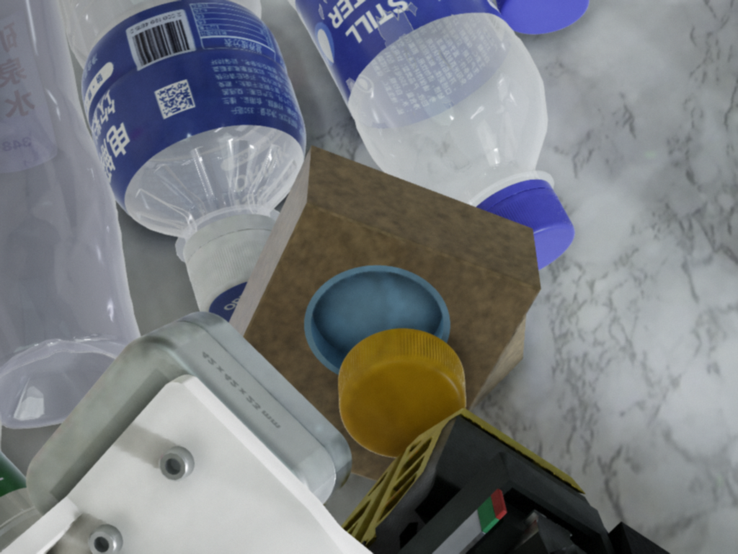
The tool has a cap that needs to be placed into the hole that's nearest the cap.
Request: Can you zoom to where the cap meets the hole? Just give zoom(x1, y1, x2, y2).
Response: zoom(240, 170, 520, 450)
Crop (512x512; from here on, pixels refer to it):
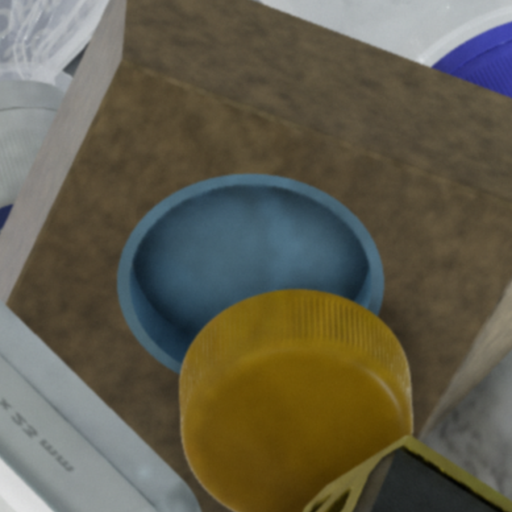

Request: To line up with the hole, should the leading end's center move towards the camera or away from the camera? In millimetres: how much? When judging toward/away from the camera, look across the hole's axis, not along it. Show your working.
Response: Leading end at (294, 385), hole at (250, 285)
Gap along the axis ≈ 16.8 mm
Pushed straight in, it lands at (294, 309)
Its miss has a component of 24.5 px away from the camera
Scale that way ≈ 6.01 px/mm
Offset = 24.5 / 6.01 = 4.1 mm
Answer: 4.1 mm towards

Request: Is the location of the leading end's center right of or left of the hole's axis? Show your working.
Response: Leading end at (294, 385), hole at (250, 285)
Gap along the axis ≈ 16.8 mm
Pushed straight in, it lands at (294, 309)
Its miss has a component of 43.7 px right
Scale that way ≈ 7.4 px/mm
Offset = 43.7 / 7.4 = 5.9 mm
Answer: right

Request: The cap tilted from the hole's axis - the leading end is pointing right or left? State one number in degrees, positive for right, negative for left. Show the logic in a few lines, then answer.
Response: Leading end at (294, 385)
10 mm back along its center line: (297, 430)
If it were straight, that would be at (295, 433)
The difference has a component of 1.9 px right
At about 7.81 px/mm, that's 1.9 / 7.81 = 0.2 mm
Its tail end leans asin(0.2 / 10) = 1° that way, so its leading end points left
Answer: -1

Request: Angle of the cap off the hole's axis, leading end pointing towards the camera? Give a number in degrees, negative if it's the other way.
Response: -3

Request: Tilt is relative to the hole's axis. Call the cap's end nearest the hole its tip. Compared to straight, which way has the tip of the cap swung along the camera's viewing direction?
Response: Away from the camera
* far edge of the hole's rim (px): (250, 381)
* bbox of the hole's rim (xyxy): [130, 185, 370, 381]
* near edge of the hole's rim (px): (250, 184)
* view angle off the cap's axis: 35°
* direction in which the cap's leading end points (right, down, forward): [-0.01, -0.51, 0.86]
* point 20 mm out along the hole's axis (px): (249, 375)
